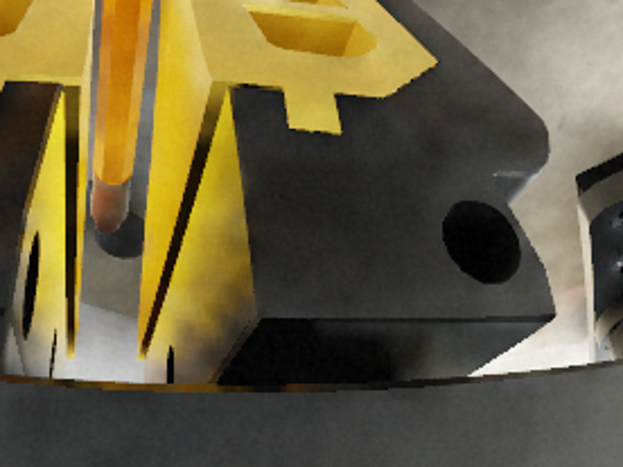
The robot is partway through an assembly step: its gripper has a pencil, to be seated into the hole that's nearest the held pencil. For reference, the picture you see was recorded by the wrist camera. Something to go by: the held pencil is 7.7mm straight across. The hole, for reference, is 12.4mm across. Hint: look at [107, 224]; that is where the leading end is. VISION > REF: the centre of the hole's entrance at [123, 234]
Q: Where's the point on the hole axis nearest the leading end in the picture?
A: [123, 233]

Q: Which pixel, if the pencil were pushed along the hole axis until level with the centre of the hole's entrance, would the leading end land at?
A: [107, 225]

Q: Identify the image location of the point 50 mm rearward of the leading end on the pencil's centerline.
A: [126, 18]

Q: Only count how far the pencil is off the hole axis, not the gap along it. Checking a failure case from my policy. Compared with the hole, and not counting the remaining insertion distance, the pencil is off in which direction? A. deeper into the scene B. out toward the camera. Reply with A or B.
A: A

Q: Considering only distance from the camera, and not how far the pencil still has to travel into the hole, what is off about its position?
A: It is too far from the camera

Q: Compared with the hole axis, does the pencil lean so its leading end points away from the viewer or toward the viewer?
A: toward

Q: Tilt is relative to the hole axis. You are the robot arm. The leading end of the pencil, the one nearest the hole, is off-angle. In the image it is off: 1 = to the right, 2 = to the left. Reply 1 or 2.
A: 1

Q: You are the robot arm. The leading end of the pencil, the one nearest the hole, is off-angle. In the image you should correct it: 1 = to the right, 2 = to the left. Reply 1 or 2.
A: 2

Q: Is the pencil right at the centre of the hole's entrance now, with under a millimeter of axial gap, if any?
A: yes

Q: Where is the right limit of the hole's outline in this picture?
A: [152, 240]

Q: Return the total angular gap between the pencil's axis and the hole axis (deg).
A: 5.2°
